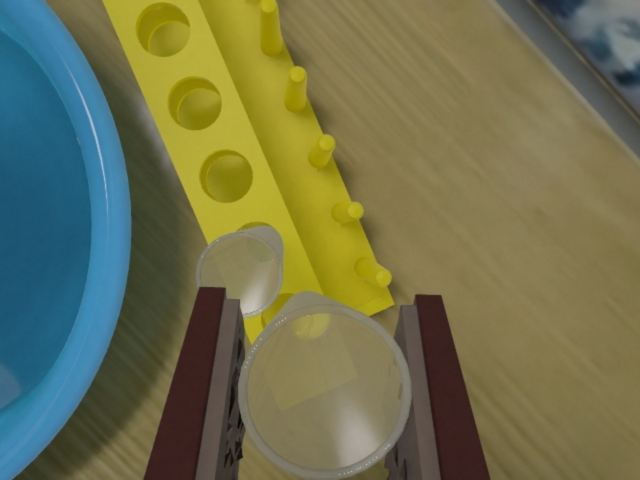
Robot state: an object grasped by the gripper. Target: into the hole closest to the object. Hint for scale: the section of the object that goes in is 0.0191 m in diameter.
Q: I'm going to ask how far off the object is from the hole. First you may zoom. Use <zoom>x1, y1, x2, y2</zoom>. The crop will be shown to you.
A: <zoom>250, 250, 400, 400</zoom>
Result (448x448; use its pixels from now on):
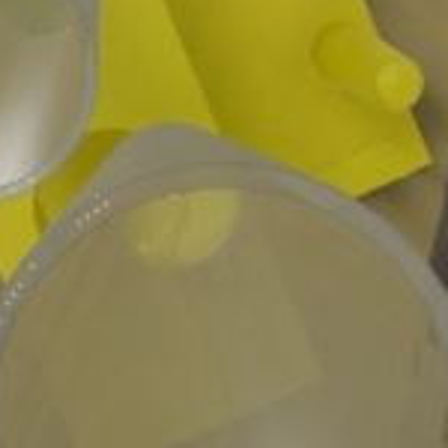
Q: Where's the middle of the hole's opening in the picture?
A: [112, 207]
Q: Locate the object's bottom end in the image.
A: [171, 193]
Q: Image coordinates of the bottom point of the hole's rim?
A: [112, 287]
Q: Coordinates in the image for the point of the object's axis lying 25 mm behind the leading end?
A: [173, 202]
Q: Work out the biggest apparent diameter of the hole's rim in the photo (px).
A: 160
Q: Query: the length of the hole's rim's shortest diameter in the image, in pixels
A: 156
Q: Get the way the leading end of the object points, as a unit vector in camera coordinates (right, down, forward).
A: [-0.03, 0.07, 1.00]
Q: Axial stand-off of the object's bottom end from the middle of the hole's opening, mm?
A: Hard to tell from nearly end-on: roughly 0 to 8 mm. A look from the side would help.
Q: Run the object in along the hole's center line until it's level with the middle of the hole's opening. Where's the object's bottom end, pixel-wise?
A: [171, 191]
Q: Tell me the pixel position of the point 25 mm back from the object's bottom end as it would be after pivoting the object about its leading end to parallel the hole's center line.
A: [179, 221]
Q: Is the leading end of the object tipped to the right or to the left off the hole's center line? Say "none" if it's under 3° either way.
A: none
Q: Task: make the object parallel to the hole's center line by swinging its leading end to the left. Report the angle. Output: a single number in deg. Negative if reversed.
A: 1
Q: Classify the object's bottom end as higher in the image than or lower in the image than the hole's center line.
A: Higher
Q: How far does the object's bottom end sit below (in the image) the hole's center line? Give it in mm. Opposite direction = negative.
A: -2.3
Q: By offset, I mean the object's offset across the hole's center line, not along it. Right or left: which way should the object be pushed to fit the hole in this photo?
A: It should be pushed to the left.
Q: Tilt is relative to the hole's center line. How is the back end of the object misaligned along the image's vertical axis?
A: Tilted up
